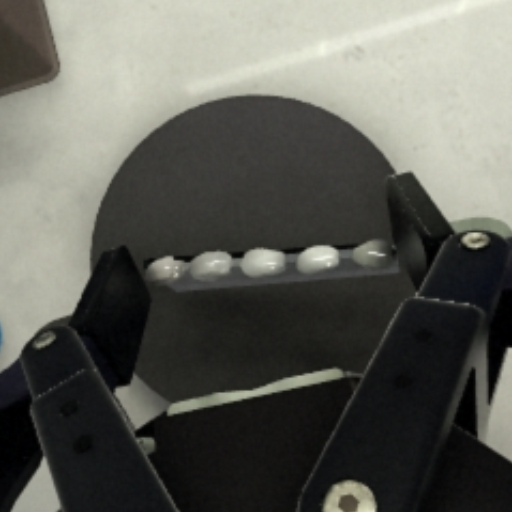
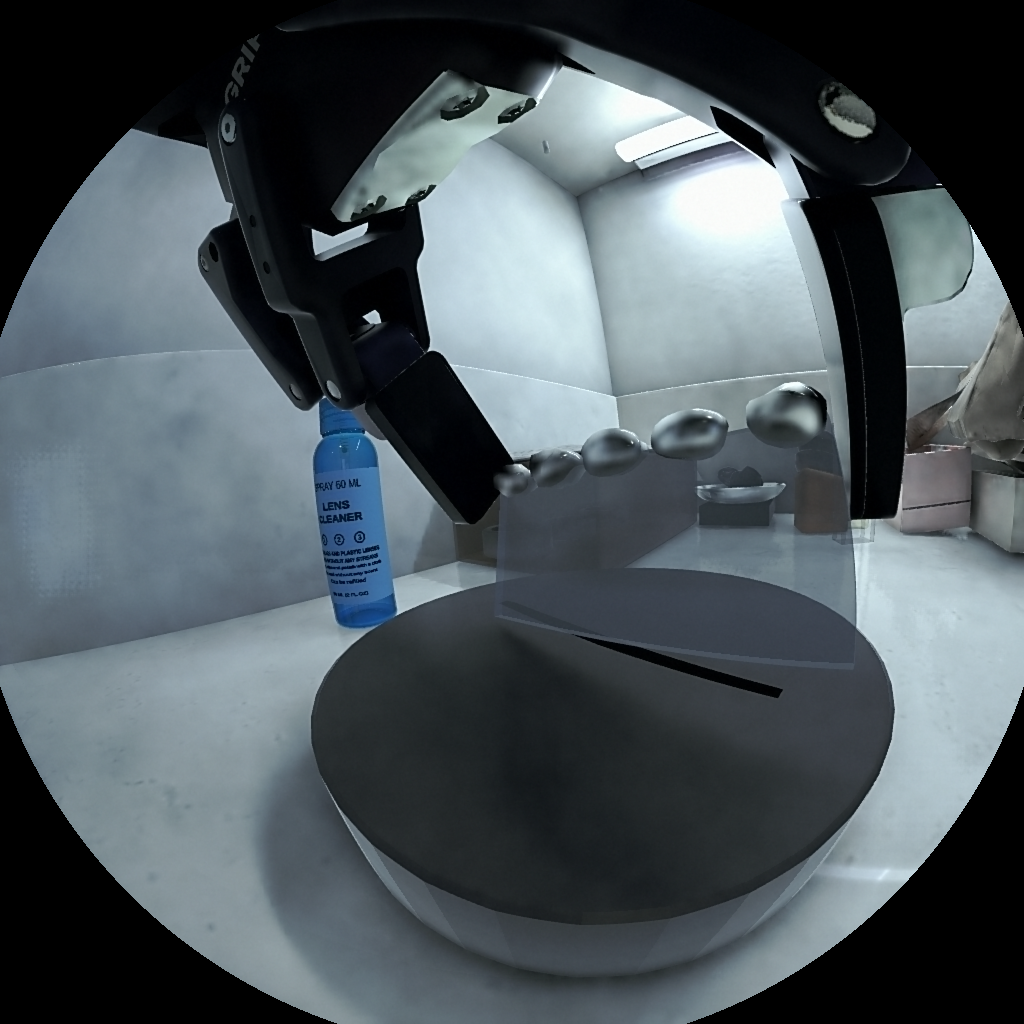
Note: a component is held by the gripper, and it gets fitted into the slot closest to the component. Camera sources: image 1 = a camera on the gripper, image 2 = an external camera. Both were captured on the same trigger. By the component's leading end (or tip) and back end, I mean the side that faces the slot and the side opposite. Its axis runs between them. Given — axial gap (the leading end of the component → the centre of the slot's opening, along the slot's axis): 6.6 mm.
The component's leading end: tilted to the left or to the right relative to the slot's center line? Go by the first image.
Right

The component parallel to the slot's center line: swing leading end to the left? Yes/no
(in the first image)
Yes

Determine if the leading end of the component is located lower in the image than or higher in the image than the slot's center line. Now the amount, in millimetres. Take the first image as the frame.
Lower, 8.2 mm

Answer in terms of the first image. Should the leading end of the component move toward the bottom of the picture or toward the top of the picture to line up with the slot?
Up

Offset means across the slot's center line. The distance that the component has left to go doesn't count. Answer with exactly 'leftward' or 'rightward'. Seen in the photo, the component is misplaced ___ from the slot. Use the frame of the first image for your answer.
rightward

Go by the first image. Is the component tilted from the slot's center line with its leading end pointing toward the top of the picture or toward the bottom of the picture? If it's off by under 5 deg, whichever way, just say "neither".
Down

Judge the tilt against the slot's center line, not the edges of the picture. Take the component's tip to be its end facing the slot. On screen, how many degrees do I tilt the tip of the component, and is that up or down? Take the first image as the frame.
7.3°, up

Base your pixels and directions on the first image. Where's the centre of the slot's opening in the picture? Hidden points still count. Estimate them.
[248, 257]

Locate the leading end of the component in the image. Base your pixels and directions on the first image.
[282, 279]

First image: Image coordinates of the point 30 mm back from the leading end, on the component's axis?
[261, 263]

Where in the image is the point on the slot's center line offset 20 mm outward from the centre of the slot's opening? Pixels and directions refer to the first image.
[240, 252]

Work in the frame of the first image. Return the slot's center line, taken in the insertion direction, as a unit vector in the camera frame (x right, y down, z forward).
[0.11, 0.04, 0.99]

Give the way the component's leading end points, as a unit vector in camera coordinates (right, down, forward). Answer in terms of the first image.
[0.24, 0.17, 0.96]

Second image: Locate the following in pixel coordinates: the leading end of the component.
[619, 642]

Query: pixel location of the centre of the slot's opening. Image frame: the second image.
[603, 640]

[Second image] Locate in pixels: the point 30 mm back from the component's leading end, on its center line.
[611, 465]

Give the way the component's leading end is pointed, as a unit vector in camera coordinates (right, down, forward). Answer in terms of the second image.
[0.05, 1.00, -0.08]

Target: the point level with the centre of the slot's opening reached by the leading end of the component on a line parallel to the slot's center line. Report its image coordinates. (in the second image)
[618, 675]

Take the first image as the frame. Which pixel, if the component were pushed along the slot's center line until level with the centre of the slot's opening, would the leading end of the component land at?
[283, 280]

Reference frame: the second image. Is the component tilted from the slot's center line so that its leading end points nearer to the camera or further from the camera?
Nearer

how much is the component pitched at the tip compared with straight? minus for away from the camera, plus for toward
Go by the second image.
+10.5°

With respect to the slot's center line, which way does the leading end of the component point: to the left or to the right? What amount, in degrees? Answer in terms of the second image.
Right, 0.4 deg
